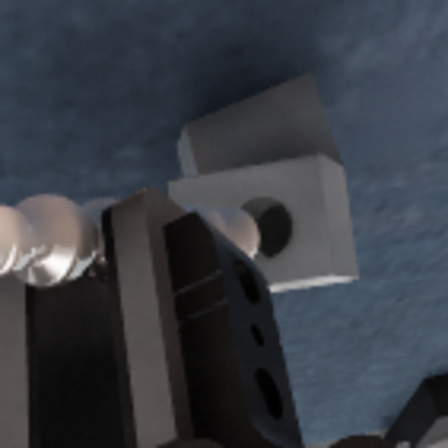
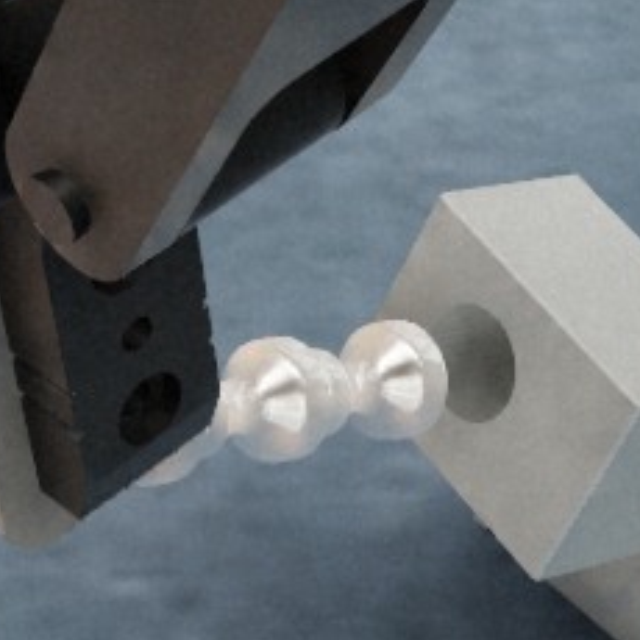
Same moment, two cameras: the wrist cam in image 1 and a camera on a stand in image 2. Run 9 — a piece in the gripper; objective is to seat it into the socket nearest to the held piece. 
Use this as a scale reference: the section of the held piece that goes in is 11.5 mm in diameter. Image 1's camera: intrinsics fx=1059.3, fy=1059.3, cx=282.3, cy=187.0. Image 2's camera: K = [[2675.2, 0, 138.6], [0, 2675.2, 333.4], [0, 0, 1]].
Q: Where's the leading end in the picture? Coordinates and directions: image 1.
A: (231, 238)
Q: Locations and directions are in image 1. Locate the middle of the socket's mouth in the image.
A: (262, 227)
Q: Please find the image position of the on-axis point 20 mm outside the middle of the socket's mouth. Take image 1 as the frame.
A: (228, 218)
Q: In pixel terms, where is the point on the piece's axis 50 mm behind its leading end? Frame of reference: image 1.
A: (106, 239)
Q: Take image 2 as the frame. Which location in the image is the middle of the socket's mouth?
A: (471, 363)
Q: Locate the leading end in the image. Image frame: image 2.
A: (406, 377)
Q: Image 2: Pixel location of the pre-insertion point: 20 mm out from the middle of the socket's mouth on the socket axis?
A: (327, 391)
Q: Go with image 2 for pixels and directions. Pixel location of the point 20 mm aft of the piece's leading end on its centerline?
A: (263, 401)
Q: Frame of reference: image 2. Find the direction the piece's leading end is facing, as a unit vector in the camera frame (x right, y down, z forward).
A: [0.73, -0.10, 0.67]
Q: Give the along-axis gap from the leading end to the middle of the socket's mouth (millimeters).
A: 12.6 mm
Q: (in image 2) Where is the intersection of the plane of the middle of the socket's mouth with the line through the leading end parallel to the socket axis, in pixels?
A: (496, 360)
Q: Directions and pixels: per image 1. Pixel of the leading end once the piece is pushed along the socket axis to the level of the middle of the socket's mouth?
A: (252, 242)
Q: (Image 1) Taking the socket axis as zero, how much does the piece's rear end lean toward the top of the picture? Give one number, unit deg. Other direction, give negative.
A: -4
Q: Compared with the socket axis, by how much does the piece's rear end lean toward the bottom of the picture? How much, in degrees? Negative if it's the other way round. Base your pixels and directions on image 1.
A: 4
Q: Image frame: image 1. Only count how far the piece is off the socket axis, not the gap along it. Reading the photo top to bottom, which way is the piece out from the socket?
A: Toward the bottom
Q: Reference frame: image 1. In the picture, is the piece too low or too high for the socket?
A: It's too low in the picture.
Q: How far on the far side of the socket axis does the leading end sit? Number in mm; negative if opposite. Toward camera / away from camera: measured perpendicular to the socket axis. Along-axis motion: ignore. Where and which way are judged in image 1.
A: 1.3
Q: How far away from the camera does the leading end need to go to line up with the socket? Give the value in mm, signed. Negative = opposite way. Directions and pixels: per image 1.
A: -1.3
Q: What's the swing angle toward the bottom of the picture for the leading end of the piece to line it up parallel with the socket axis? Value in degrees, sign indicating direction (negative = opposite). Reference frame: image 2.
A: -1
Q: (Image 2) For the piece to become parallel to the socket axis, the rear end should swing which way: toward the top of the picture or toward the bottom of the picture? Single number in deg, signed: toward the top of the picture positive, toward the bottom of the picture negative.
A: -1
